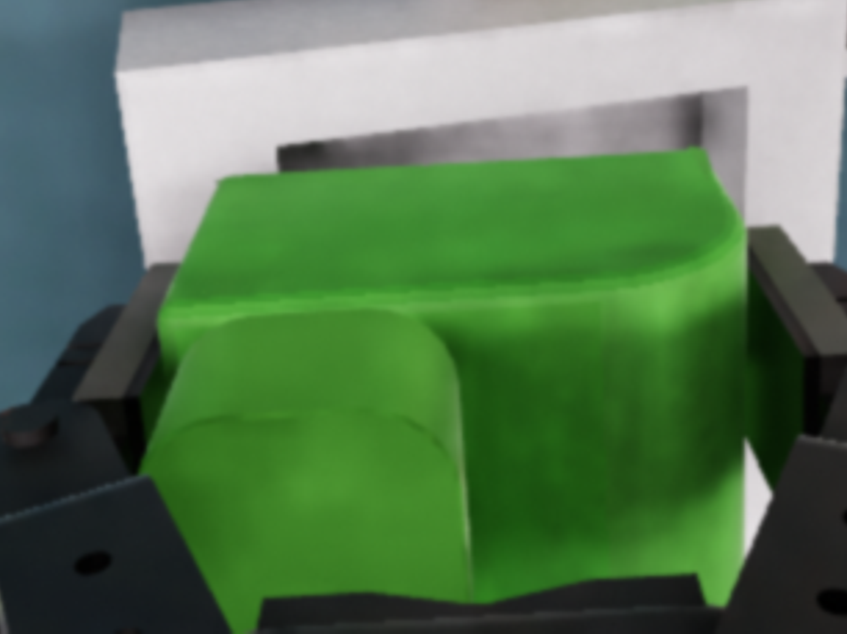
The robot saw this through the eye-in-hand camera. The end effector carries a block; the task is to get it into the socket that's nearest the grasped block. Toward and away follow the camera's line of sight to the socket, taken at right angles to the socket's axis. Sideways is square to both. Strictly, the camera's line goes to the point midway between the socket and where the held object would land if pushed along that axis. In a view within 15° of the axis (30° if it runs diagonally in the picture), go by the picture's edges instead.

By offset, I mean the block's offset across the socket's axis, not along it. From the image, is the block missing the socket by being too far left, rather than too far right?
Yes
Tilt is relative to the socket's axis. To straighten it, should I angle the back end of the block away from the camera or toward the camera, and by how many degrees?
Away from the camera, 7 degrees
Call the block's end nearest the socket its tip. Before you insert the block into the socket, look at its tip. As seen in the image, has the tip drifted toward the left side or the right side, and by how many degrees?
The right side, 9 degrees
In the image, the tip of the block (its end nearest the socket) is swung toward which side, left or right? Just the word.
right
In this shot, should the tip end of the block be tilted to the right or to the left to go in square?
It should be tilted to the left.
